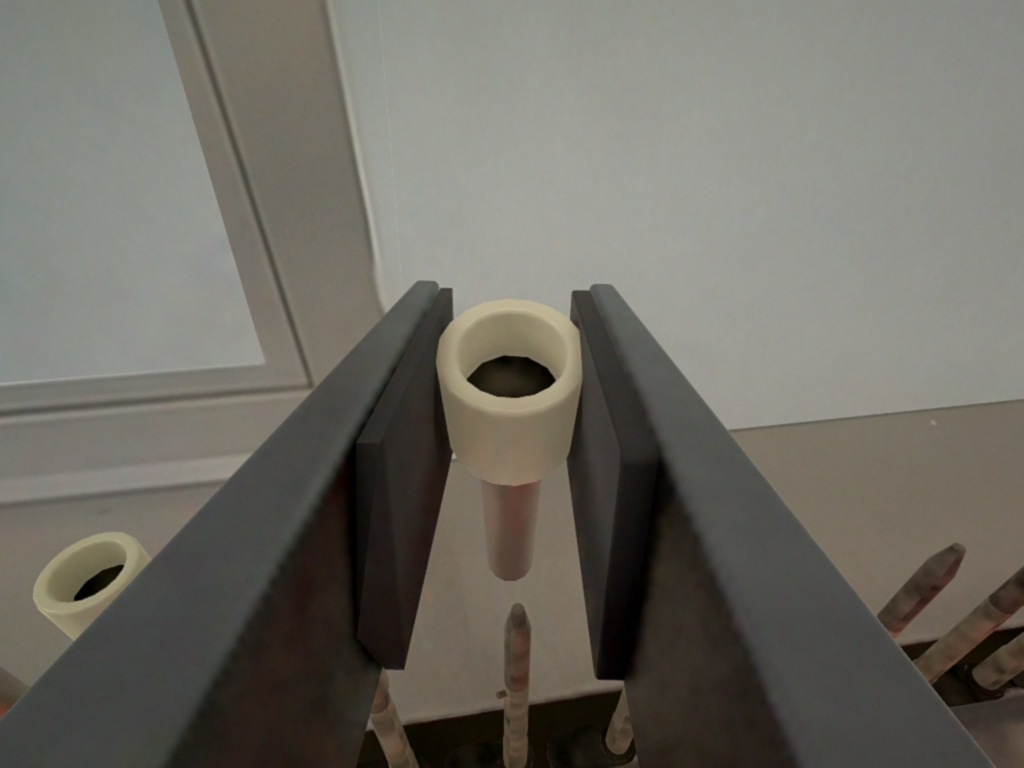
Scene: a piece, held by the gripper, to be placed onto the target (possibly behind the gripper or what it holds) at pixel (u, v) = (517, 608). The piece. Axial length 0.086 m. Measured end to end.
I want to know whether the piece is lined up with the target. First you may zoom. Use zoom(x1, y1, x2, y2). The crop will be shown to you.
zoom(440, 490, 630, 680)
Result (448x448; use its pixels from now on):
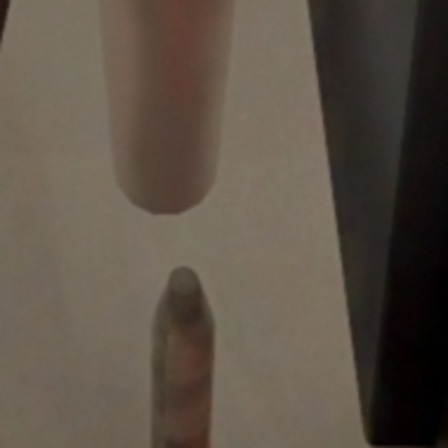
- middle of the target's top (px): (183, 280)
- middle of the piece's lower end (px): (165, 161)
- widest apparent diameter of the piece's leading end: 106 px
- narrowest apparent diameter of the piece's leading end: 104 px
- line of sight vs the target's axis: 27 degrees
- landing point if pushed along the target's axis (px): (165, 296)
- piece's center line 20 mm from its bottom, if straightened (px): (165, 54)
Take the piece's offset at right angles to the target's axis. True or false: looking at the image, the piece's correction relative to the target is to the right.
True
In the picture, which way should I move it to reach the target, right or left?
right
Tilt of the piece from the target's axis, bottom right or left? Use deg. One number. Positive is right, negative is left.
0
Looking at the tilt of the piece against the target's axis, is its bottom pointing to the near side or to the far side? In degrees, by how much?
14 degrees to the far side
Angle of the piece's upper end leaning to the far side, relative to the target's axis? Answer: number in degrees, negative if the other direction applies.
-14
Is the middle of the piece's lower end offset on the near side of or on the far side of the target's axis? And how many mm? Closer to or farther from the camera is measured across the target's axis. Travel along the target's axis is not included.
2.1 mm to the near side
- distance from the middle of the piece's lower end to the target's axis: 3.2 mm
